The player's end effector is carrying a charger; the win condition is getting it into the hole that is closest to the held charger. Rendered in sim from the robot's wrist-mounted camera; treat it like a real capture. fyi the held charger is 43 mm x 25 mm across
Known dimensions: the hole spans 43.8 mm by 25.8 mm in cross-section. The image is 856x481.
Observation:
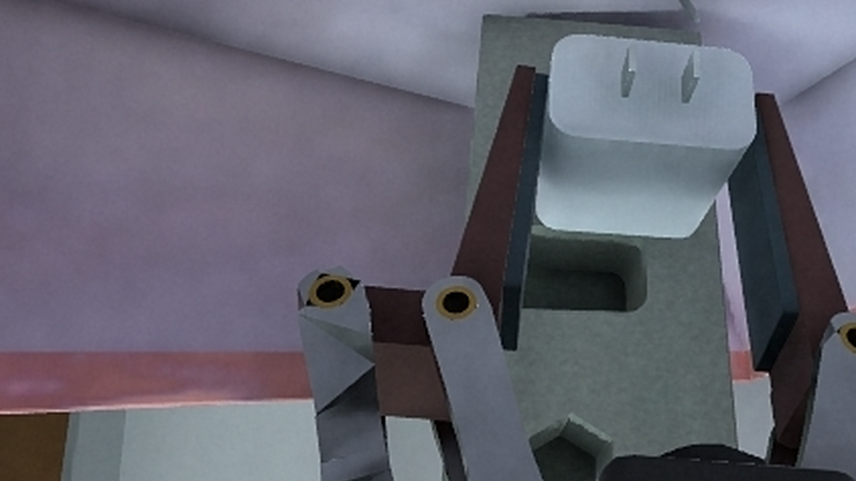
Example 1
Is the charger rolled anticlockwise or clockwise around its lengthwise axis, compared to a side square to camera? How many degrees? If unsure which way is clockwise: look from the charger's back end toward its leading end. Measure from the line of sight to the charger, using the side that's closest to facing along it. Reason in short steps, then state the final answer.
Across its leading end, its midline runs from (537, 185) to (696, 197)
Square to the camera, that would run from (542, 164) to (694, 218)
So it's rolled about 17° anticlockwise
So: Anticlockwise, 17°

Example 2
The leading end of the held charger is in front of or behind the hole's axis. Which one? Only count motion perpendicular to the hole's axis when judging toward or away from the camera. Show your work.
Leading end at (618, 191), hole at (573, 267)
Gap along the axis ≈ 30.2 mm
Pushed straight in, it lands at (602, 236)
Its miss has a component of 38.8 px away from the viewer
Scale that way ≈ 3.13 px/mm
Offset = 38.8 / 3.13 = 12.4 mm
So: Behind

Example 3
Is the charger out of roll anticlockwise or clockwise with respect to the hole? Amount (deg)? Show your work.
Across its leading end, its midline runs from (537, 185) to (696, 197)
Matched to the hole, that would run from (537, 187) to (696, 195)
So it's rolled about 2° clockwise
So: Clockwise, 2°

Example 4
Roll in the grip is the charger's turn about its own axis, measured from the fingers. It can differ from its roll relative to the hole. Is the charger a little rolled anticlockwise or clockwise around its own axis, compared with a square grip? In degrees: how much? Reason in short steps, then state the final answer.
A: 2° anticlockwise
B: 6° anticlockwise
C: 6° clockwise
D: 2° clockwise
Across its leading end, its midline runs from (537, 185) to (696, 197)
Square in the fingers, that would run from (537, 182) to (697, 200)
So it's rolled about 2° anticlockwise
So: A

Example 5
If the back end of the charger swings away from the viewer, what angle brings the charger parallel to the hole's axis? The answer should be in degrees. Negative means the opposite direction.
1
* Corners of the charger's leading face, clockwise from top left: (540, 144), (695, 156), (698, 241), (534, 229)
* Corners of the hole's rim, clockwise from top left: (500, 223), (644, 230), (648, 312), (494, 308)
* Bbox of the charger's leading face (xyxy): [534, 144, 698, 241]
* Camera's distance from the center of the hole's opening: 22.2 cm
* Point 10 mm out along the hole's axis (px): (576, 254)
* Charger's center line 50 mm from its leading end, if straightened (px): (654, 85)
